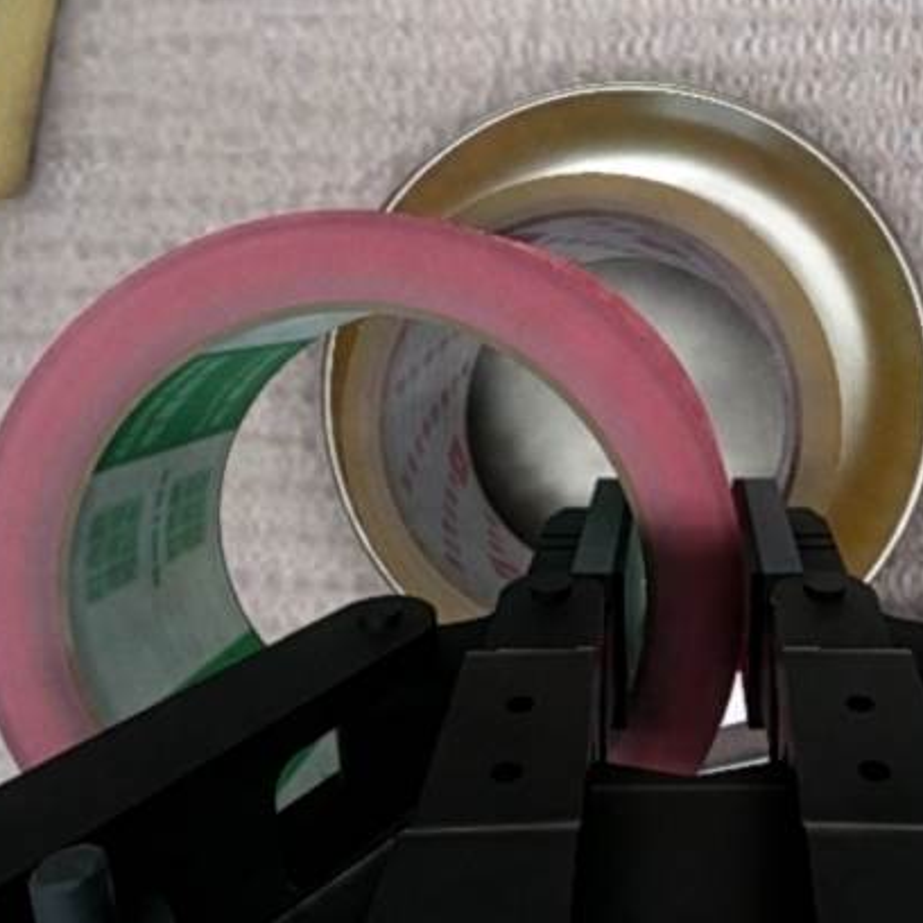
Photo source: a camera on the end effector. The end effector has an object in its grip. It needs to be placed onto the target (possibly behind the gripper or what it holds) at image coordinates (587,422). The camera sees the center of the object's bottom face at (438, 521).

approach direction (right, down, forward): [0.06, 0.02, 1.00]
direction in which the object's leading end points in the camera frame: [-0.02, -0.09, 1.00]
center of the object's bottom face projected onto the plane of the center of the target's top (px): (451, 516)
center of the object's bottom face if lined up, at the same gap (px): (580, 423)
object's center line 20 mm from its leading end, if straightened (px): (397, 537)
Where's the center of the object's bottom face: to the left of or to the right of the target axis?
left
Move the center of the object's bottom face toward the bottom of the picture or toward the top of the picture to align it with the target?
up
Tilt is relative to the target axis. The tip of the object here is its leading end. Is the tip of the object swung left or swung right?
It's swung left.
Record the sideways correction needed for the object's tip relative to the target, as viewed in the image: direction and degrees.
Right, 4.4°
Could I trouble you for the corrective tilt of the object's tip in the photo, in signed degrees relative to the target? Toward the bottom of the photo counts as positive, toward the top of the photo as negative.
+6.4°
